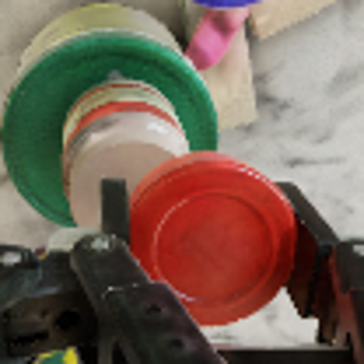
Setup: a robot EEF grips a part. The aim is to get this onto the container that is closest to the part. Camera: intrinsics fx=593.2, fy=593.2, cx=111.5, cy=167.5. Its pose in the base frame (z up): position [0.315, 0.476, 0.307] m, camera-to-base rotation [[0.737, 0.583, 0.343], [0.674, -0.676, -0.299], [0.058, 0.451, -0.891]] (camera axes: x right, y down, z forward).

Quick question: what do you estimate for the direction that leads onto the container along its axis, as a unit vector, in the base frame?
[0.00, 0.00, -1.00]

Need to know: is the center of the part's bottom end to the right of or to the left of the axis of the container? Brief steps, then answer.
Leading end at (202, 230), container at (132, 198)
Gap along the axis ≈ 28.8 mm
Pushed straight on, it lands at (184, 180)
Its miss has a component of 55.1 px right
Scale that way ≈ 3.19 px/mm
Offset = 55.1 / 3.19 = 17.3 mm
Answer: Right

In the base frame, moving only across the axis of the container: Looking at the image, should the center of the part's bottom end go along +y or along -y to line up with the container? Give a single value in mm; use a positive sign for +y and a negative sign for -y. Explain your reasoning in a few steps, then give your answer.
Move right ≈ -17.3 mm, along [0.54, 0.84, 0.00]
Move to the far side ≈ 1.6 mm, along [0.84, -0.54, 0.00]
y: -17.3 × 0.84 + 1.6 × -0.54 = -15.4 mm
Answer: -15.4

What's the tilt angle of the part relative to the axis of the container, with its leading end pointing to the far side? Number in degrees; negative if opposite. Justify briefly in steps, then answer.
Leading end at (202, 230)
10 mm back along its center line: (209, 244)
If it were straight, that would be at (209, 252)
The difference has a component of 7.3 px to the near side
At about 3.22 px/mm, that's 7.3 / 3.22 = 2.3 mm
Its back end leans asin(2.3 / 10) = 13° that way, so its leading end points to the far side
Answer: +13

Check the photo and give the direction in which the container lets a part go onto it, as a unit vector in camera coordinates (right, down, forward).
[-0.06, -0.45, 0.89]

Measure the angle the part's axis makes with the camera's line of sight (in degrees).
22
